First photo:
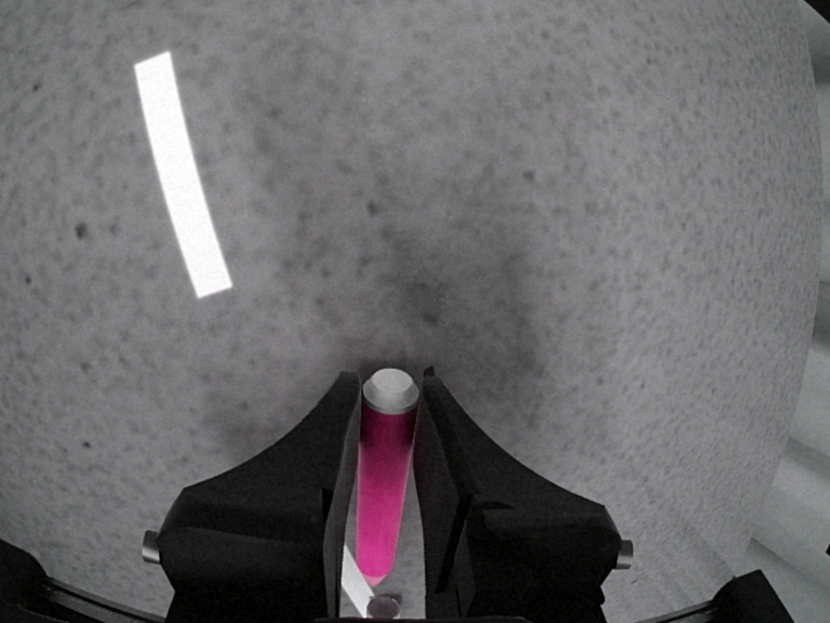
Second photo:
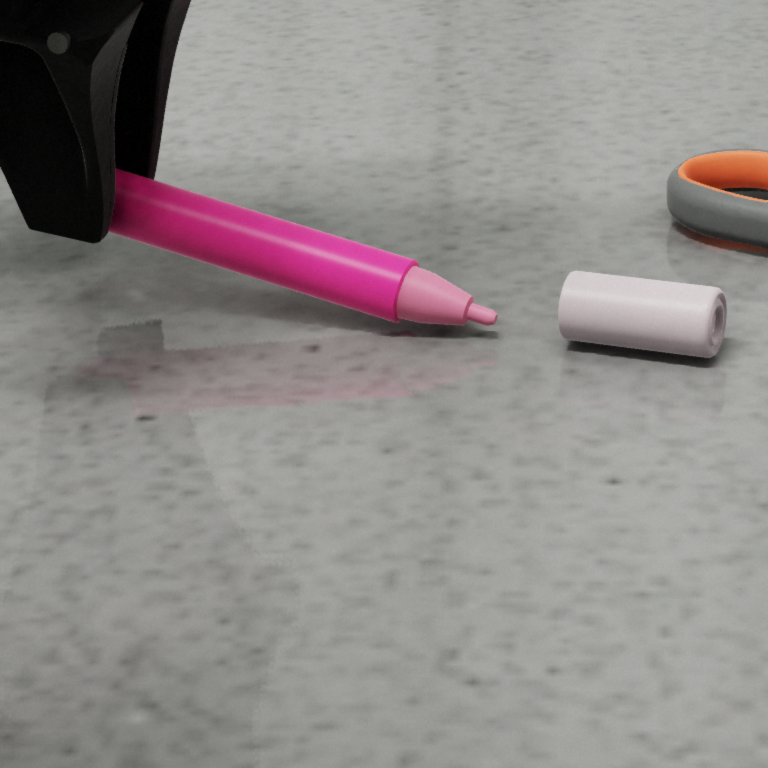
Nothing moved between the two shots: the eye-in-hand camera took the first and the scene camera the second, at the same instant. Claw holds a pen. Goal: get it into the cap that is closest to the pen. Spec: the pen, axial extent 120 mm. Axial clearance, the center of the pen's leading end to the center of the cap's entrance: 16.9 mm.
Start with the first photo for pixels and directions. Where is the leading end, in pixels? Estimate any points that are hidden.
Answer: (372, 583)
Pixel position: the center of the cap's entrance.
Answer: (383, 608)
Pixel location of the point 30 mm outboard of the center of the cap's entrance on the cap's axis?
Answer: (386, 572)
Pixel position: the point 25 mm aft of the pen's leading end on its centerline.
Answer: (375, 559)
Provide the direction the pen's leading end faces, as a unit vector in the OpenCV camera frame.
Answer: [-0.11, 0.88, 0.47]
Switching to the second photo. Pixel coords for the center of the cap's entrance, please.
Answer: (570, 305)
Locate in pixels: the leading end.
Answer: (495, 319)
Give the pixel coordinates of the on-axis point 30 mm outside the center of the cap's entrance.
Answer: (451, 290)
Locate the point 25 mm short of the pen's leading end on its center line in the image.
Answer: (398, 289)
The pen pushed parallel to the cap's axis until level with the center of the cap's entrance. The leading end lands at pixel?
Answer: (563, 328)
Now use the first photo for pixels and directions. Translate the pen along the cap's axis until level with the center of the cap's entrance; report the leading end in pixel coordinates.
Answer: (371, 603)
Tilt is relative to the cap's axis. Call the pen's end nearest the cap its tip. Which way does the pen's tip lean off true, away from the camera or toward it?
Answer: Away
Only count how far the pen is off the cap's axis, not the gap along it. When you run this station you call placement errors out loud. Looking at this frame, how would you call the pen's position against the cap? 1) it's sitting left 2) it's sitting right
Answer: 1
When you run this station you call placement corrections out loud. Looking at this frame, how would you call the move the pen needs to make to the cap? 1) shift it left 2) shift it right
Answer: 2
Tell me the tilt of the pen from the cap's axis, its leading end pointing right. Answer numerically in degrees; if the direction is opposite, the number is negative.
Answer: -1.1
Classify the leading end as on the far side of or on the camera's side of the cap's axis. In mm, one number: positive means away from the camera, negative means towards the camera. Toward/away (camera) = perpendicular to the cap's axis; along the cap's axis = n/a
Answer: 2.6
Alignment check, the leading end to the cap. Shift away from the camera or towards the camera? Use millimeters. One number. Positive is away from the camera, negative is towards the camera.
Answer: -2.6
